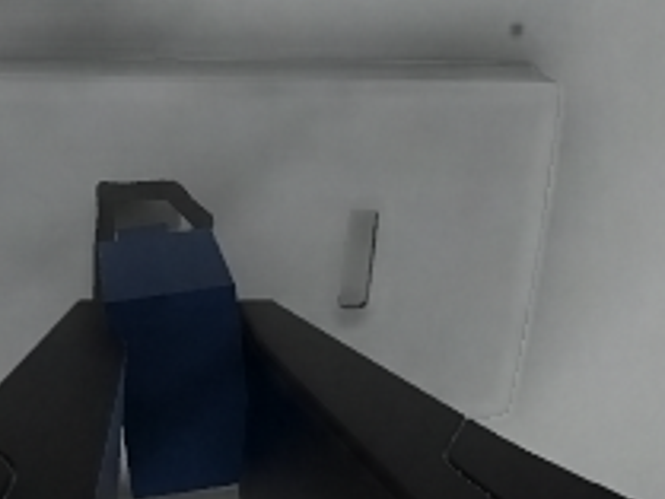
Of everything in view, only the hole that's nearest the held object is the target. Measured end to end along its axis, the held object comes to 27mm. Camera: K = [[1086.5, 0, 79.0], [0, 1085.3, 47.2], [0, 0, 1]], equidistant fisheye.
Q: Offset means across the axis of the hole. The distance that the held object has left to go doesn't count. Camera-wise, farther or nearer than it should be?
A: Nearer
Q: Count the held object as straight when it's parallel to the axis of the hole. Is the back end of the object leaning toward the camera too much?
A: Yes
